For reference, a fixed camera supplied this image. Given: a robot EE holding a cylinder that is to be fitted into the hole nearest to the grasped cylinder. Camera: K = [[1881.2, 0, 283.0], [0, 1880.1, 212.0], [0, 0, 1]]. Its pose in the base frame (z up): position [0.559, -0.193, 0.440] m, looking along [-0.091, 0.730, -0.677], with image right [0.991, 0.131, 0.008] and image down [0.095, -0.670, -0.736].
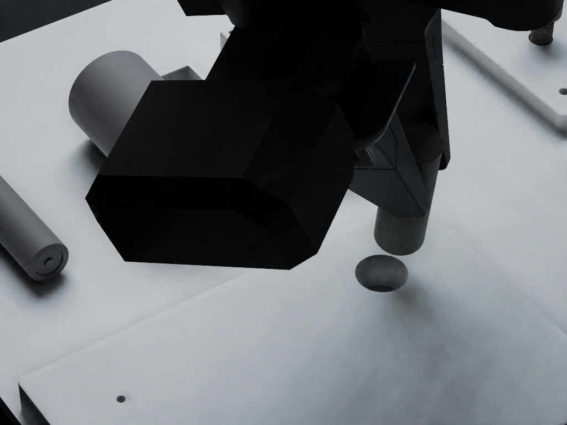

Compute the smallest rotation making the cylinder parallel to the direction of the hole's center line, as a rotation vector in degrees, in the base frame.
[-12, -4, 0]

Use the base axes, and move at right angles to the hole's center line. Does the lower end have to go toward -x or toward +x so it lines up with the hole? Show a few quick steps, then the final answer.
Move to the right ≈ -4.7 mm, along [1.00, 0.04, 0.00]
Move away from the viewer ≈ -5.0 mm, along [-0.04, 1.00, 0.00]
x: -4.7 × 1.0 + -5.0 × -0.04 = -4.5 mm
Final answer: -x

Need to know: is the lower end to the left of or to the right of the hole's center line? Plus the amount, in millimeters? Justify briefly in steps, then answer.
Lower end at [399, 235], hole at [381, 273]
Gap along the axis ≈ 12.2 mm
Pushed straight in, it lands at [397, 263]
Its miss has a component of 14.7 px to the right
Scale that way ≈ 3.13 px/mm
Offset = 14.7 / 3.13 = 4.7 mm
Final answer: 4.7 mm right

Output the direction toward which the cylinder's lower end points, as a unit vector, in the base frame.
[-0.07, 0.21, -0.98]

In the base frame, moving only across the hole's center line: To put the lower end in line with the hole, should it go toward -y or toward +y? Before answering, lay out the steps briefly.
Move to the right ≈ -4.7 mm, along [1.00, 0.04, 0.00]
Move away from the viewer ≈ -5.0 mm, along [-0.04, 1.00, 0.00]
y: -4.7 × 0.04 + -5.0 × 1.0 = -5.2 mm
Final answer: -y

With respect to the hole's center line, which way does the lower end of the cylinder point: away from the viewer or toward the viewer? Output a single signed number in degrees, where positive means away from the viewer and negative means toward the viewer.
12

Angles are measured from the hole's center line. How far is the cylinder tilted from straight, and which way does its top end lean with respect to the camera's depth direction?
12 degrees, top end toward the camera

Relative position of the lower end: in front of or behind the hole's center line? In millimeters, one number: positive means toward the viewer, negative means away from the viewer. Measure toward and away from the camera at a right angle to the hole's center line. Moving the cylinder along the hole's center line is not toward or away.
-5.0

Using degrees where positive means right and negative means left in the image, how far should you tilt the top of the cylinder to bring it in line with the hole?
-4°

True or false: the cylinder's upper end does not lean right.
false
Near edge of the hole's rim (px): [380, 291]
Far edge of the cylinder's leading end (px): [400, 214]
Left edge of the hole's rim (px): [355, 271]
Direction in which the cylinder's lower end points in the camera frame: [-0.05, 0.57, 0.82]
